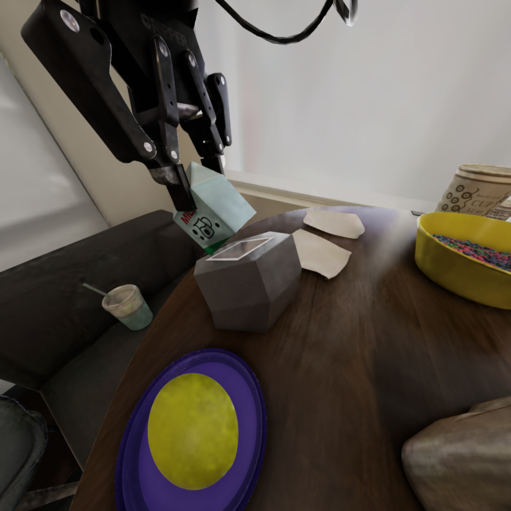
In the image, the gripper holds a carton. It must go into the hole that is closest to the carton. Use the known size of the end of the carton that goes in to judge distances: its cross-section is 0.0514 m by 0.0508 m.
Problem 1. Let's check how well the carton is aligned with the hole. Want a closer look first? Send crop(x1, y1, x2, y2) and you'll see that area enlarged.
crop(160, 150, 290, 280)
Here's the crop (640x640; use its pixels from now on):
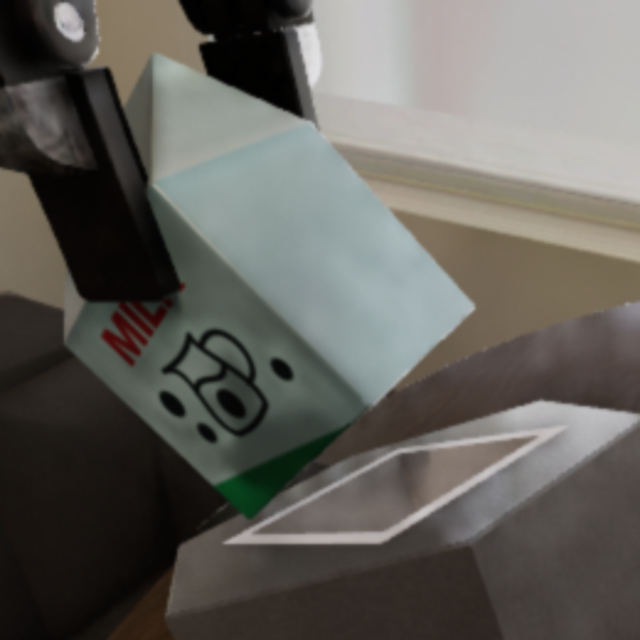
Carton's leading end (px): [365, 414]
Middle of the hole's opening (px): [392, 485]
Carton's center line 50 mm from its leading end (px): [200, 244]
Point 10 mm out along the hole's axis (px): [377, 445]
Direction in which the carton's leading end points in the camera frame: [0.68, 0.70, 0.20]
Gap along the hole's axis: 17.4 mm
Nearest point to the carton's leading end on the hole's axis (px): [366, 415]
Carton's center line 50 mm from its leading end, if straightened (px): [280, 190]
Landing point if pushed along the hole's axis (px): [392, 484]

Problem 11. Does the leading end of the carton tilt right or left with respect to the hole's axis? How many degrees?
Right, 23.6°

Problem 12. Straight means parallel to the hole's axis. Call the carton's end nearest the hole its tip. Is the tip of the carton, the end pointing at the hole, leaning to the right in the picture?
Yes

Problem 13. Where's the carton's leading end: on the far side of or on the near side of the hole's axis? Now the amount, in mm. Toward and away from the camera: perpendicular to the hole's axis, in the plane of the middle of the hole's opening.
Hard to tell from this view: somewhere between 6.0 mm to the near side and 6.0 mm to the far side. I'd look again from closer, or from another side.

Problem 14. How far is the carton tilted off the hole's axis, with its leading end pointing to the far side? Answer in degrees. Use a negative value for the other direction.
-5.6

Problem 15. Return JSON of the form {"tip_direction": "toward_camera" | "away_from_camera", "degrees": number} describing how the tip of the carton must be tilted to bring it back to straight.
{"tip_direction": "away_from_camera", "degrees": 5.6}

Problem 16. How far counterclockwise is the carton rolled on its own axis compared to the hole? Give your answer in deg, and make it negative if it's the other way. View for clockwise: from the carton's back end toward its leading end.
11.7

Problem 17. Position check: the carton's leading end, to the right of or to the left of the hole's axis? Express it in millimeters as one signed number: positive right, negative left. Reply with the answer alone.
-0.1
